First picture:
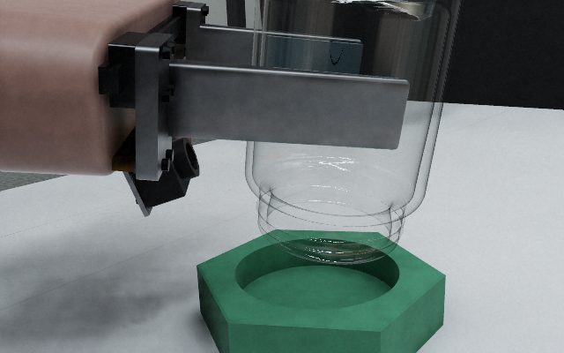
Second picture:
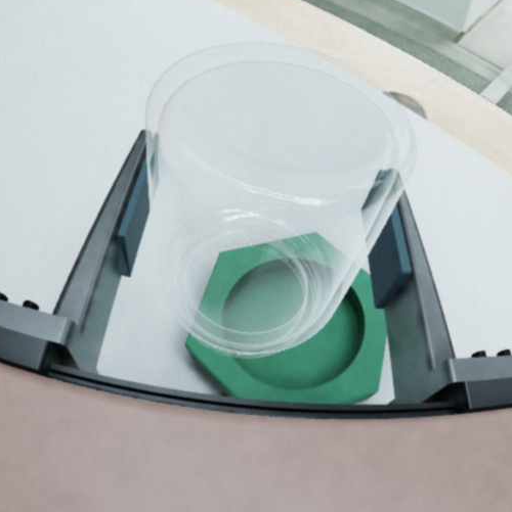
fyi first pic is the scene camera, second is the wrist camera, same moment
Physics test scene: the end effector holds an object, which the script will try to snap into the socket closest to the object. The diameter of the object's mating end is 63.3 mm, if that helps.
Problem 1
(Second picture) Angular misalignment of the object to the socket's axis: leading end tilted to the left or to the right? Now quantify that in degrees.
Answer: 6.3 degrees left
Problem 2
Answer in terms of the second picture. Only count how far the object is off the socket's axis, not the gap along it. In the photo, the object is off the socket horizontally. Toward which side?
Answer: The left side
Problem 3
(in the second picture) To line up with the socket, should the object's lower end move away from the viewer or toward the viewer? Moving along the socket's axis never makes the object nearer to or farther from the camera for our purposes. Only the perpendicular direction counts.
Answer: toward
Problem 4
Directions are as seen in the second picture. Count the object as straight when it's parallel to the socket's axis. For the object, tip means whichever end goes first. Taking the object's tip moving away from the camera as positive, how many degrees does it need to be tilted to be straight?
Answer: 7.2°
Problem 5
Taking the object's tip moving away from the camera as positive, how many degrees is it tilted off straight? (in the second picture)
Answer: -7.2°
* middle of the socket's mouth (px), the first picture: [316, 268]
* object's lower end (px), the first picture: [327, 229]
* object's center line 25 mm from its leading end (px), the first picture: [334, 176]
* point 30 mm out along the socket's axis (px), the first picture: [314, 196]
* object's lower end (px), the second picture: [243, 295]
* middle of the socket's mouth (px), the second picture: [294, 320]
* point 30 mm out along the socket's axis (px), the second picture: [301, 293]
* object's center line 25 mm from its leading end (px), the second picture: [251, 264]
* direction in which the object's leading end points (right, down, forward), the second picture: [-0.16, 0.75, 0.64]
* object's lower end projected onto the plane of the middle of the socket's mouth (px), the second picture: [244, 302]
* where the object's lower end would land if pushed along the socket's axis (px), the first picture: [327, 245]
